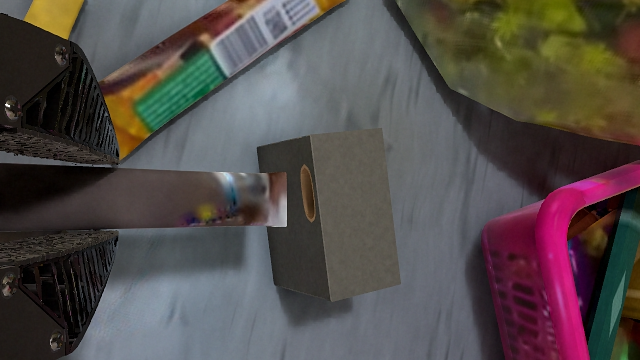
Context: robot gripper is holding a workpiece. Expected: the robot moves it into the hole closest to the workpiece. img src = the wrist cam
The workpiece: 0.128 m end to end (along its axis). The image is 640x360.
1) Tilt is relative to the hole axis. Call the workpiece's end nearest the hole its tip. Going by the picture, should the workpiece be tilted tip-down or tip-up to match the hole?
tip-up

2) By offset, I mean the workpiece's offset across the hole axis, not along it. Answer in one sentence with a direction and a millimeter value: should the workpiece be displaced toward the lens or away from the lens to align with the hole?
It should be displaced 14.6 mm away from the lens.

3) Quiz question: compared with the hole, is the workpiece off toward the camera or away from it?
Toward it

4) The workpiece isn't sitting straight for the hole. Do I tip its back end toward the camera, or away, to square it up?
Away

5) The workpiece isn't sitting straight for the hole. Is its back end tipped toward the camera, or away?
Toward

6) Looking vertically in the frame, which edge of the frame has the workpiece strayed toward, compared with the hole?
The bottom edge

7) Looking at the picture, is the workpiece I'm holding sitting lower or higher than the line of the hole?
lower
